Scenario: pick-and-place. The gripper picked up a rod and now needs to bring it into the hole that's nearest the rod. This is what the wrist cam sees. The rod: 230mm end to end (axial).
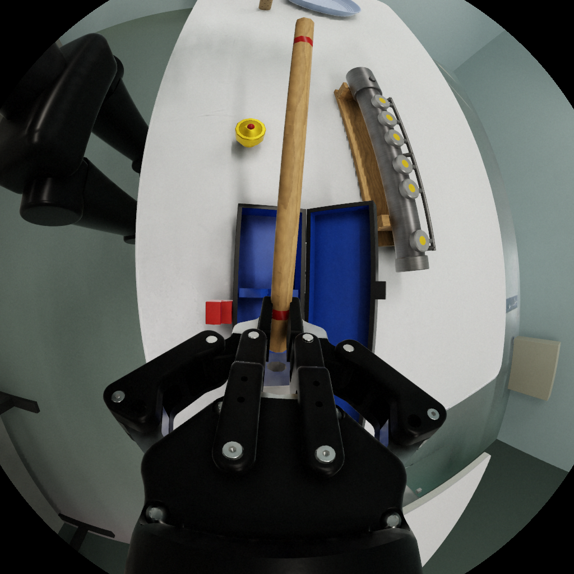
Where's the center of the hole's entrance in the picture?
x=276, y=366

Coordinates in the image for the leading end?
x=277, y=348

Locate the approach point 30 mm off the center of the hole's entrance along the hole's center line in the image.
x=279, y=327

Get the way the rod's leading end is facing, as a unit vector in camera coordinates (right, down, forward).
[-0.08, 0.96, 0.28]

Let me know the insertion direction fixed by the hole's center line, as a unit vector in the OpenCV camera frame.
[-0.07, 0.97, 0.22]

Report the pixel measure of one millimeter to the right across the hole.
1.4

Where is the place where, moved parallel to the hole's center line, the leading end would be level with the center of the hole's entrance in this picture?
x=276, y=369

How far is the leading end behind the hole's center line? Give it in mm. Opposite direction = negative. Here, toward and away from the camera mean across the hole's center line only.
-4

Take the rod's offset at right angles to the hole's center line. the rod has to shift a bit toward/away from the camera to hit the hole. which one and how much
away, 4 mm

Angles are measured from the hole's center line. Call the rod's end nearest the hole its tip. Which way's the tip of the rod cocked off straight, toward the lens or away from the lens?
Away

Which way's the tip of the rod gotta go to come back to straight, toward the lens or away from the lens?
Toward

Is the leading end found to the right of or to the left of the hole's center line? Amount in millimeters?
0 mm

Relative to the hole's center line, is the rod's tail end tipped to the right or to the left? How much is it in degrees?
Right, 1°
